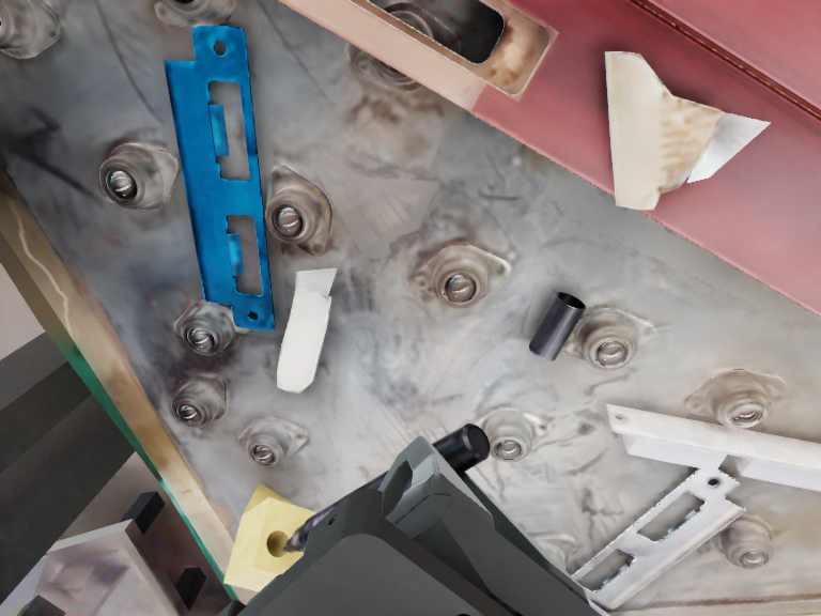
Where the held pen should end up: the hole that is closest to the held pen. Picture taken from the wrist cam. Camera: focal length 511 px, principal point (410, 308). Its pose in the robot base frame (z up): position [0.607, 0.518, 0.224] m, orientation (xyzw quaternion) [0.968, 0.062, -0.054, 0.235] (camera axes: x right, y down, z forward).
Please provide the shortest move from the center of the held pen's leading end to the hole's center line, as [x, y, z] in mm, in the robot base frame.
[0.8, 1.2, -7.2]
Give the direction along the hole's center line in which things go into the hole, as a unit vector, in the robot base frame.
[-0.57, -0.79, -0.20]
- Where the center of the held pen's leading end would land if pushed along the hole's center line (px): (271, 556)
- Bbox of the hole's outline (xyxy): [266, 530, 289, 557]
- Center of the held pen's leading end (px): (284, 550)
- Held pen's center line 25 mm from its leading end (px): (310, 535)
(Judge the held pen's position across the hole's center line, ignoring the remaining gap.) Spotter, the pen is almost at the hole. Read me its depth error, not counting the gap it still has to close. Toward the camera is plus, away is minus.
+5.9 mm
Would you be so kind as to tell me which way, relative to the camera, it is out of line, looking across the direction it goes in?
Toward the camera
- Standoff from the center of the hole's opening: 14.2 mm
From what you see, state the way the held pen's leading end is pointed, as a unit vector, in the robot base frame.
[-0.60, -0.79, -0.15]
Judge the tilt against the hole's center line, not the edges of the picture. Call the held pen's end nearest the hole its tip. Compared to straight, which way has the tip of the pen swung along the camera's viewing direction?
Toward the camera
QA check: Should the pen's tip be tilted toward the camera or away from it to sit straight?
The tip should be tilted 3° away from the camera.
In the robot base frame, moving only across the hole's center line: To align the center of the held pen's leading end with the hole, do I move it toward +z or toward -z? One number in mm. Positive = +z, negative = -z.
-7.2
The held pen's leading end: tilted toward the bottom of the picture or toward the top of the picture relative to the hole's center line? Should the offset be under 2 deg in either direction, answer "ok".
ok
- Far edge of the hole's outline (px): (288, 538)
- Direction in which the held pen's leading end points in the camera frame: [-0.64, 0.54, 0.54]
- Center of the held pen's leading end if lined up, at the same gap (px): (290, 536)
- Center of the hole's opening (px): (278, 543)
